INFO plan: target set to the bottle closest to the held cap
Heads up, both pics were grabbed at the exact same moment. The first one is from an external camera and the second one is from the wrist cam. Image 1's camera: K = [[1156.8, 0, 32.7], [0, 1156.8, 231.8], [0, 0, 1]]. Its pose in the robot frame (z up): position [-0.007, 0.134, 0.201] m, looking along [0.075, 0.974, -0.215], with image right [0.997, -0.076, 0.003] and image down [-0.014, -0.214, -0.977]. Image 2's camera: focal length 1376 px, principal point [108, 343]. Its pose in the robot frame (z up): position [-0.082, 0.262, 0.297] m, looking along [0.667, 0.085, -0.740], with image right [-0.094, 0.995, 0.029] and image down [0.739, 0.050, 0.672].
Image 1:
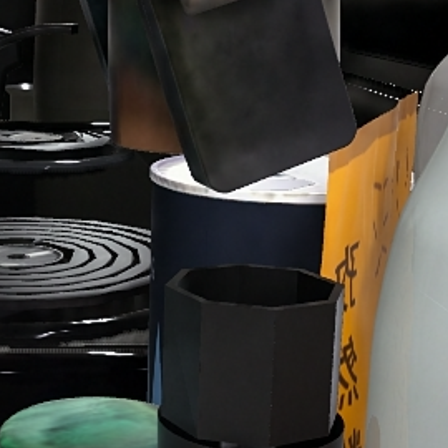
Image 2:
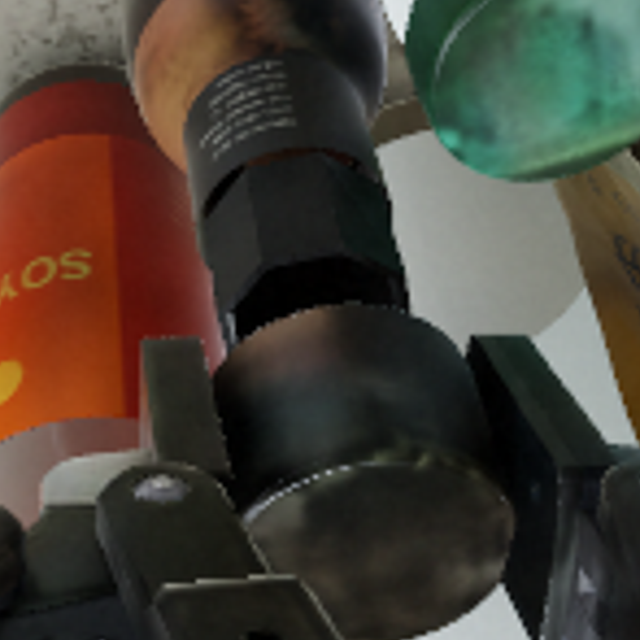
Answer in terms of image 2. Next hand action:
Move the held cap 6.9 mm away from the viewer. Then push it straight on.
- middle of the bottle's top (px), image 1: [254, 284]
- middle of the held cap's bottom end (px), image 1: [221, 139]
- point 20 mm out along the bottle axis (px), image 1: [259, 159]
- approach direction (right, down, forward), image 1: [0.00, 0.98, 0.21]
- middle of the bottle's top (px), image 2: [316, 323]
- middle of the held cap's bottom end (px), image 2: [335, 407]
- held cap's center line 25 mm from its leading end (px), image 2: [368, 563]
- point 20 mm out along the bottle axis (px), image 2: [338, 425]
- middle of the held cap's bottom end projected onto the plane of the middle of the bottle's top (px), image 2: [309, 286]
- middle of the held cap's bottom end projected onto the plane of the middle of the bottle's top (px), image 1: [216, 289]

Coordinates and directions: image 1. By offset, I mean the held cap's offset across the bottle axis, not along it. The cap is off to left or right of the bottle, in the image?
Left

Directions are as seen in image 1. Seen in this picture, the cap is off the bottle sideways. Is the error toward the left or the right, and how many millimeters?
Toward the left, 5.8 mm
